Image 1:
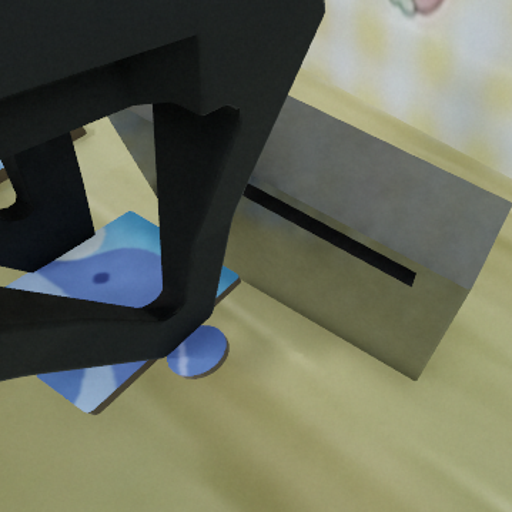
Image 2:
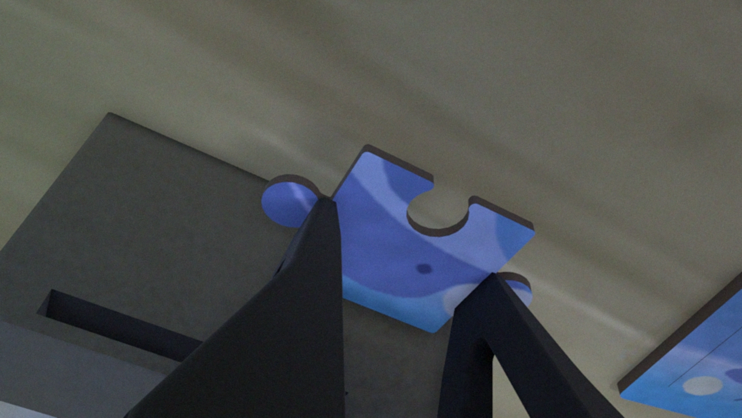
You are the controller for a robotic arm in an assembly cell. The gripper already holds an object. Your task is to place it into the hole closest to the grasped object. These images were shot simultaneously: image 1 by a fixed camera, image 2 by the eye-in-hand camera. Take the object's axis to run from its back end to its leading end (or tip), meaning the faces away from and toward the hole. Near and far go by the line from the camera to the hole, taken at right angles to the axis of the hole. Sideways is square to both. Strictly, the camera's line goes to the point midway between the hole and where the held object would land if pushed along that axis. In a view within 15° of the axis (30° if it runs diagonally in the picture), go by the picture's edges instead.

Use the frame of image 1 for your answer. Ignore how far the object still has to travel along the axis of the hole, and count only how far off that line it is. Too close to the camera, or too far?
Too far.
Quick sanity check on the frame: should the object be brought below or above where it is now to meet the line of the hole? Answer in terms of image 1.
Below
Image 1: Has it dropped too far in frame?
No
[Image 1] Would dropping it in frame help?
Yes
